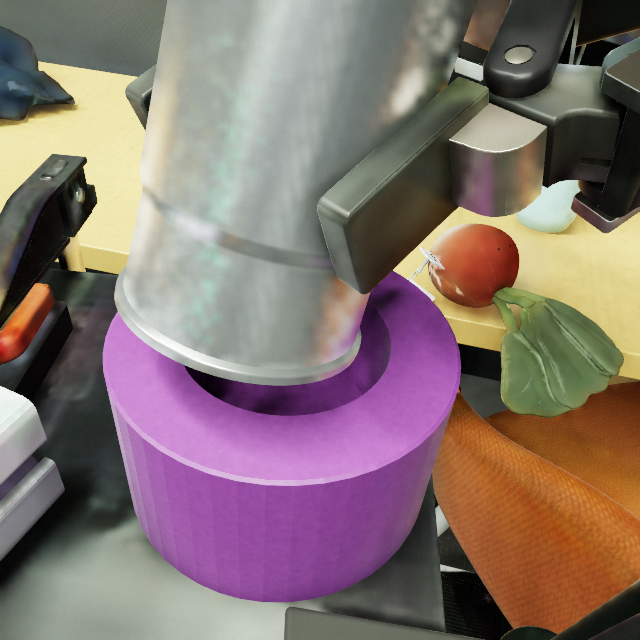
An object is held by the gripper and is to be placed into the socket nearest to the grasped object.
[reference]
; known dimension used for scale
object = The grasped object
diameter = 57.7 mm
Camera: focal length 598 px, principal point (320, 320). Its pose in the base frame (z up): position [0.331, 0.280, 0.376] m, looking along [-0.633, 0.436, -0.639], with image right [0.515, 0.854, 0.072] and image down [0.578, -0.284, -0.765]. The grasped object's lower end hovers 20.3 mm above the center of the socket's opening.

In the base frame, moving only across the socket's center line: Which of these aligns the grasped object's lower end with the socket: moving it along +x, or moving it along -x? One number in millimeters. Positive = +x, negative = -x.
-7.4

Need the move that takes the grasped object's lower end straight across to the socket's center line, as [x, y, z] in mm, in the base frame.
[-7.4, 16.5, 0.0]

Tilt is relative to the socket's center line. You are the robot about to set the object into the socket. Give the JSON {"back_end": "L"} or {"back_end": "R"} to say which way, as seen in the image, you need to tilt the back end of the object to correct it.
{"back_end": "L"}

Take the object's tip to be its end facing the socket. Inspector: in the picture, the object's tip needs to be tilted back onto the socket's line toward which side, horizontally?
Right

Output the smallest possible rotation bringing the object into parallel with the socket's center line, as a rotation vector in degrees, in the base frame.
[16, 3, 0]

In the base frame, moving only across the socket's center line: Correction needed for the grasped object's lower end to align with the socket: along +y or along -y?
+y

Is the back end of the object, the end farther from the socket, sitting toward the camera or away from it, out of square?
Away from it

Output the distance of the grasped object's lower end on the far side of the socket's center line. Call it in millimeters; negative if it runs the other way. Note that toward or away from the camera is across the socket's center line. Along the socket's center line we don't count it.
-14.3

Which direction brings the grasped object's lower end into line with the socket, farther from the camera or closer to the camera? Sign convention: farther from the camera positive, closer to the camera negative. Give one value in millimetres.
14.3
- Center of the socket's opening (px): (286, 335)
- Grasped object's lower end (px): (242, 310)
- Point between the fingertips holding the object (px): (221, 199)
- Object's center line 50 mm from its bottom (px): (299, 95)
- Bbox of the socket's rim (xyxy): [178, 273, 390, 415]
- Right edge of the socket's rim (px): (390, 336)
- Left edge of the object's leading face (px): (117, 282)
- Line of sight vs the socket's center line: 49°
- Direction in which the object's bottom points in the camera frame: [-0.28, 0.84, 0.46]
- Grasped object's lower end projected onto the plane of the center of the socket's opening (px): (243, 371)
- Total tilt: 17°
